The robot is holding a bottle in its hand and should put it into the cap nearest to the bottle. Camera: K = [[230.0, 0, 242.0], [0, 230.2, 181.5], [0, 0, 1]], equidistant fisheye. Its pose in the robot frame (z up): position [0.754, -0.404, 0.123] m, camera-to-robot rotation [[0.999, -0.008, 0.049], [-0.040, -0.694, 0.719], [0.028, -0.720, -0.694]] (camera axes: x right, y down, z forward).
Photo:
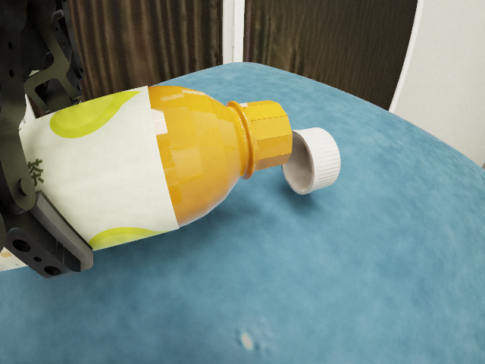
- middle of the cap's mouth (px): (294, 163)
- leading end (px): (274, 133)
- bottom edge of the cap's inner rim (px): (300, 191)
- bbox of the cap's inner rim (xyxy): [280, 134, 312, 191]
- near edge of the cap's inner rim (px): (311, 161)
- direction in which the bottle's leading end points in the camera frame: [0.92, -0.24, 0.31]
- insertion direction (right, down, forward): [0.93, -0.23, 0.28]

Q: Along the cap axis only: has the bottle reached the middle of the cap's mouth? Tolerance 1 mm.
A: no
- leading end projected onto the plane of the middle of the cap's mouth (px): (301, 128)
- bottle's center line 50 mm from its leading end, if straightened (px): (180, 151)

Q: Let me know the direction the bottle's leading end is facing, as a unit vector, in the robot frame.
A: [0.94, 0.35, -0.01]

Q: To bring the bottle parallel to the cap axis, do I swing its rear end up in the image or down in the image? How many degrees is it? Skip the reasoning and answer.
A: up, 0.7°

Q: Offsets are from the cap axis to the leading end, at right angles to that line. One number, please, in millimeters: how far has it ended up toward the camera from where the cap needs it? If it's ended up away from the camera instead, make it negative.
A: +16 mm

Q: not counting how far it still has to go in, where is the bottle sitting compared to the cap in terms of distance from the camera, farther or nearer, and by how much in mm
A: nearer, 16 mm

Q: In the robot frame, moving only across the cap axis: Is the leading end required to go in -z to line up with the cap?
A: yes

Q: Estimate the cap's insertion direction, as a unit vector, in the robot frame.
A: [0.95, 0.32, 0.00]

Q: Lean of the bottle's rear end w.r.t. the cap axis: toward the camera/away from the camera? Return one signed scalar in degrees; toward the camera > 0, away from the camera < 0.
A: 1.8

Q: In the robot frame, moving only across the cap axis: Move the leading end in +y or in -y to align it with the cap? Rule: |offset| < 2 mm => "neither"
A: neither
